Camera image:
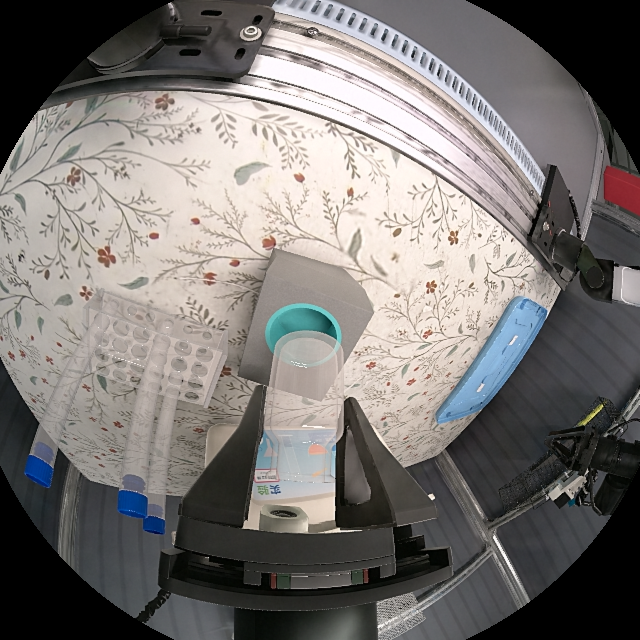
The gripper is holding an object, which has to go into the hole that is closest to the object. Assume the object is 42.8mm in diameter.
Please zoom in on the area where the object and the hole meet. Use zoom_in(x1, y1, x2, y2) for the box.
zoom_in(190, 230, 460, 500)
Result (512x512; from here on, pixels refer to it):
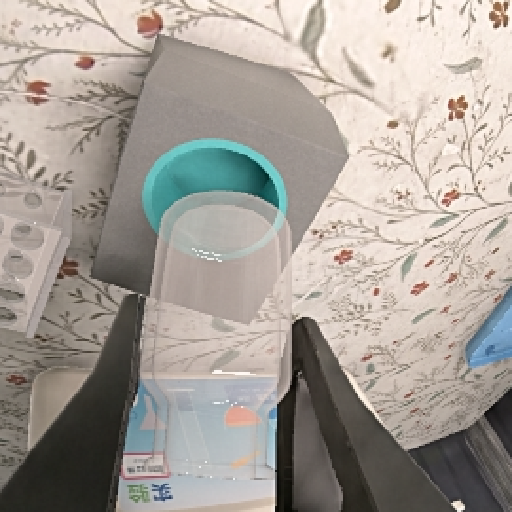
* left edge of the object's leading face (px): (166, 215)
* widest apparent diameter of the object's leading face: 120 px
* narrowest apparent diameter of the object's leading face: 62 px
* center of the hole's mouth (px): (214, 204)
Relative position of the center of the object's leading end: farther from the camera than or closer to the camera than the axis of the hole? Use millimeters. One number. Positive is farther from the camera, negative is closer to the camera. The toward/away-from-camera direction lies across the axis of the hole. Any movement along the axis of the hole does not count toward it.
0.6
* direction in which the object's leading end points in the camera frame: [0.04, -0.79, 0.61]
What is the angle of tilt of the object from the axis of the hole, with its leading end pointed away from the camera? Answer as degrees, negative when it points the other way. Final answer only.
-22.8
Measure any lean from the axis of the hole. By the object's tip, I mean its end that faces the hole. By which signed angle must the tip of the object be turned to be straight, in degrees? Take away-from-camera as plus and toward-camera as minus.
+22.8°
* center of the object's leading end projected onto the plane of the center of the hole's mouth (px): (227, 207)
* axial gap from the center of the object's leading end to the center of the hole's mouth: 8.1 mm
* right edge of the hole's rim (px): (277, 211)
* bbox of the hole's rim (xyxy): [150, 147, 278, 253]
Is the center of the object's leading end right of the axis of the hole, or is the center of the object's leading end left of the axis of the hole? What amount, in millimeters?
4.7 mm right
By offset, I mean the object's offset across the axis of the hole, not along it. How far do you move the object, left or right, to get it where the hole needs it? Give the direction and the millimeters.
4.7 mm left
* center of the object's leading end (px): (226, 221)
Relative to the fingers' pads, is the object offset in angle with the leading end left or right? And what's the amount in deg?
0.2° right
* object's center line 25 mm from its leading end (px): (221, 290)
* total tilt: 22.8°
